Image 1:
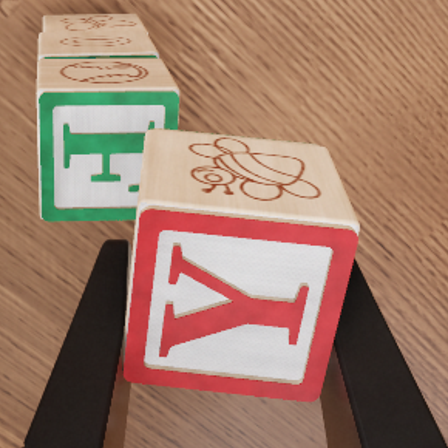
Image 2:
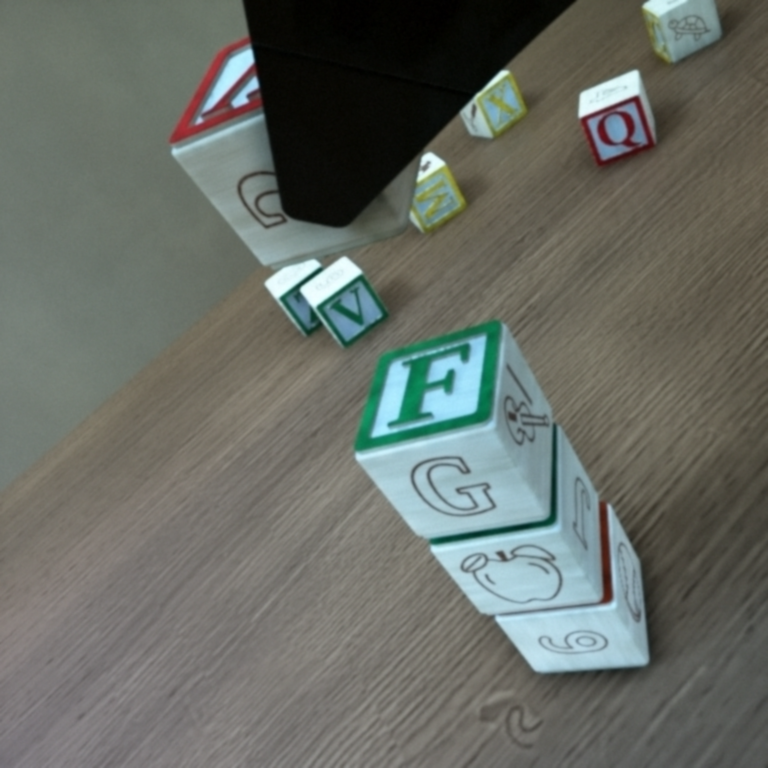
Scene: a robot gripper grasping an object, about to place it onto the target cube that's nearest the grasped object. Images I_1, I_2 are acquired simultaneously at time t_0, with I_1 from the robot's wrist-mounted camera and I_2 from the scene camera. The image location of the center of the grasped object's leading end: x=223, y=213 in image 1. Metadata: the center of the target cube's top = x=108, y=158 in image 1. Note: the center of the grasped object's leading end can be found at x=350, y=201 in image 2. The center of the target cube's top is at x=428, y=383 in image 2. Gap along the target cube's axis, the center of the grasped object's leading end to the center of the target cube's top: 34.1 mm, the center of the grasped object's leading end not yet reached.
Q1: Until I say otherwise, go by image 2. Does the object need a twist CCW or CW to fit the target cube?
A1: It needs a 3.6° twist CCW.

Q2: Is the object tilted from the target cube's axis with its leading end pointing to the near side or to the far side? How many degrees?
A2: 9.6 degrees to the far side

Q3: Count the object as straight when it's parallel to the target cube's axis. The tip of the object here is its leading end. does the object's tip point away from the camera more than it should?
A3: yes

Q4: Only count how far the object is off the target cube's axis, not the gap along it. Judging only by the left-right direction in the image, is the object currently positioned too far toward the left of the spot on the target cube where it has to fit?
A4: No

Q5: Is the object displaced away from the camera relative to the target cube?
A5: Yes

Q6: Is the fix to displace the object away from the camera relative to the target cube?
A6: No

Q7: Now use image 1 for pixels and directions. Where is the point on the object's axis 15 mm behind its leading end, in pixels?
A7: x=228, y=257

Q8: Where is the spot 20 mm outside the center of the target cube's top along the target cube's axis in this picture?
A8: x=117, y=195

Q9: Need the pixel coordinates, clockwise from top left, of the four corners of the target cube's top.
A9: x=38, y=92, x=180, y=91, x=173, y=219, x=41, y=222

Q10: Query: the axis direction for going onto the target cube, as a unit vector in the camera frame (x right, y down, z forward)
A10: [-0.09, -0.40, 0.91]

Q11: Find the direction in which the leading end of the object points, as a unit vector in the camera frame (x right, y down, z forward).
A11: [0.07, -0.44, 0.89]

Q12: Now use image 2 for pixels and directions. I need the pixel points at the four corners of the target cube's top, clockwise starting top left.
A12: x=380, y=354, x=501, y=317, x=489, y=420, x=351, y=452

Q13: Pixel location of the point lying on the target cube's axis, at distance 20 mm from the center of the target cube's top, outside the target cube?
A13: x=379, y=307

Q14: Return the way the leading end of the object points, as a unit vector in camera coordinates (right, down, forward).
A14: [0.46, 0.58, 0.67]

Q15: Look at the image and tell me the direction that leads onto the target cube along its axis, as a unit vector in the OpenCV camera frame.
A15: [0.48, 0.69, 0.54]

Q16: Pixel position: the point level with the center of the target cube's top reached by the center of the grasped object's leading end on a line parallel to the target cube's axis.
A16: x=430, y=331

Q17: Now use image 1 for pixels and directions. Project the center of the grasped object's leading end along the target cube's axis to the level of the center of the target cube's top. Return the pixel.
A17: x=189, y=147
